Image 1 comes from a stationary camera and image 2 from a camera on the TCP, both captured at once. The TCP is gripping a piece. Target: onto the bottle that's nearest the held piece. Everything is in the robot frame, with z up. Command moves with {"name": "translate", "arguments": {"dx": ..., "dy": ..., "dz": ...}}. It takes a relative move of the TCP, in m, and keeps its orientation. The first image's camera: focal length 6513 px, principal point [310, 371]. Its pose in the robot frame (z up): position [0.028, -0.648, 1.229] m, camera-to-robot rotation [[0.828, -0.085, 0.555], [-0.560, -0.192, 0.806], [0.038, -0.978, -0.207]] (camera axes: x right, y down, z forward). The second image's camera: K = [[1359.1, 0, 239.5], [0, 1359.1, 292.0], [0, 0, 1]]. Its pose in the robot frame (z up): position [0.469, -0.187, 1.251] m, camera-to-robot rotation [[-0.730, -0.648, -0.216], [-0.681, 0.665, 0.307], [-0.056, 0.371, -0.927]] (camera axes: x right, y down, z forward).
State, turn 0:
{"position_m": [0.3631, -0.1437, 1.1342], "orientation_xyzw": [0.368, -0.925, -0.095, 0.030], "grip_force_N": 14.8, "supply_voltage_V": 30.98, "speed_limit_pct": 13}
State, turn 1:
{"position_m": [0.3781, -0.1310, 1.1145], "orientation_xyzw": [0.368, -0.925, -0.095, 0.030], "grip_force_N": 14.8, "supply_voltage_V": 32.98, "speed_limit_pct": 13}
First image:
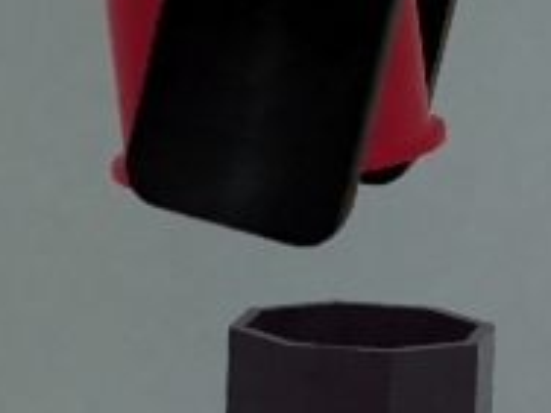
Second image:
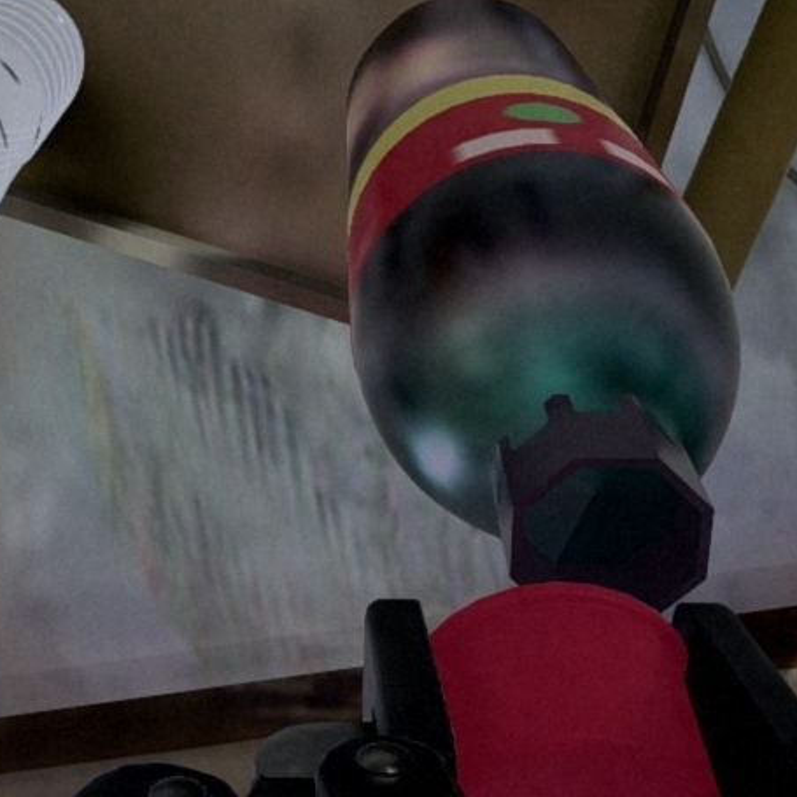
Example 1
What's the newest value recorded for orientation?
[0.368, -0.925, -0.095, 0.030]
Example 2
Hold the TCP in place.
{"name": "translate", "arguments": {"dx": 0.0000, "dy": 0.0000, "dz": 0.0000}}
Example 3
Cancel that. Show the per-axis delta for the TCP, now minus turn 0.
[0.0150, 0.0127, -0.0197]
